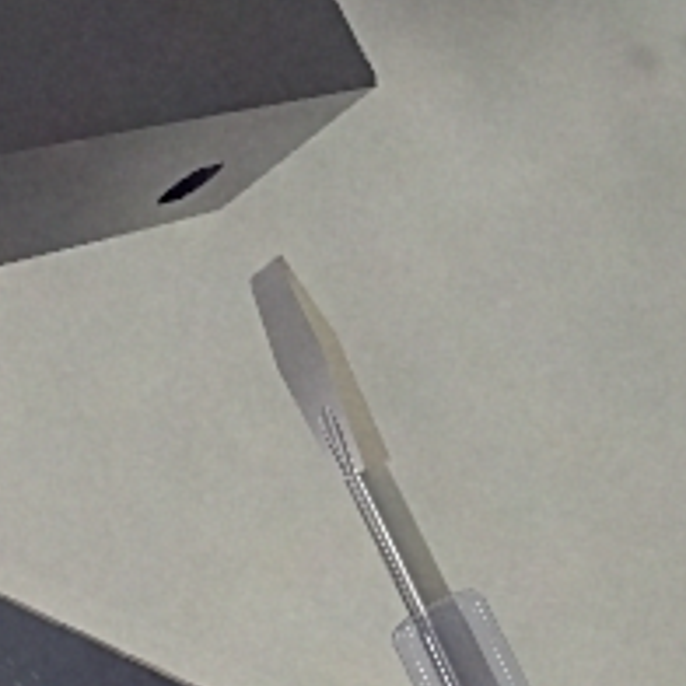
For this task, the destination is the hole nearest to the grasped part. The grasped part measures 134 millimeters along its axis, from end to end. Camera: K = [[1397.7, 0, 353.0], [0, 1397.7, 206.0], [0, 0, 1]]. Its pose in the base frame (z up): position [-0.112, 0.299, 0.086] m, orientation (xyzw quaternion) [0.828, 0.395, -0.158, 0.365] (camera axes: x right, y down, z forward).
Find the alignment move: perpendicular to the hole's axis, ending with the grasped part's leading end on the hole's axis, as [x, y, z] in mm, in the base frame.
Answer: [-0.7, 0.2, 2.4]

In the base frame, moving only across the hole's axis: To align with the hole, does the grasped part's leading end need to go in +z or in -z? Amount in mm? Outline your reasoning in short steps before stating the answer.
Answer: Move right ≈ -1.9 mm, along [0.23, 0.61, -0.76]
Move away from the camera ≈ -1.7 mm, along [0.18, -0.80, -0.58]
z: -1.9 × -0.76 + -1.7 × -0.58 = 2.4 mm
Final answer: +z, 2.4 mm

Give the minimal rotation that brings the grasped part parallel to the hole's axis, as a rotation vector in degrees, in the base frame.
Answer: [1, 3, -3]

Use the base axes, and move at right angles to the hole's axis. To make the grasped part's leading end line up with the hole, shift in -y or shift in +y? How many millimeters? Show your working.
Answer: Move right ≈ -1.9 mm, along [0.23, 0.61, -0.76]
Move away from the camera ≈ -1.7 mm, along [0.18, -0.80, -0.58]
y: -1.9 × 0.61 + -1.7 × -0.8 = 0.2 mm
Final answer: +y, 0.2 mm

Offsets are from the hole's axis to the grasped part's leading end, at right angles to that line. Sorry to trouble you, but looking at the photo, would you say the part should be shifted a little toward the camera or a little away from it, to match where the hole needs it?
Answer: toward

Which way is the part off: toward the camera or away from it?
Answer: Away from the camera, 1.7 mm.

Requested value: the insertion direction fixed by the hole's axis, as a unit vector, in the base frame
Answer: [-0.96, 0.00, -0.29]

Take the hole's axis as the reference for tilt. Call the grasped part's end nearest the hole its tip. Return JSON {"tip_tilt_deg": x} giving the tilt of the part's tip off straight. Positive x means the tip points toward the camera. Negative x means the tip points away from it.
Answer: {"tip_tilt_deg": -5}

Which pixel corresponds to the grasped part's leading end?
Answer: (265, 267)

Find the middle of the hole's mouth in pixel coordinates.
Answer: (189, 184)

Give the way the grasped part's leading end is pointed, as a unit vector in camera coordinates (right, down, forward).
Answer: [-0.44, -0.86, 0.26]

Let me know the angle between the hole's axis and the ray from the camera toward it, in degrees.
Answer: 76 deg

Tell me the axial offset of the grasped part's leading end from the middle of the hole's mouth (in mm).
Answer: 6.5 mm

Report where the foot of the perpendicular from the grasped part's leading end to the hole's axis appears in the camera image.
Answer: (235, 277)

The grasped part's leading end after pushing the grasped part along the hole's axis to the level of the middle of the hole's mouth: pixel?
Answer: (219, 176)

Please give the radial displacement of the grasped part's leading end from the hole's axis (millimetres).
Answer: 2.5 mm
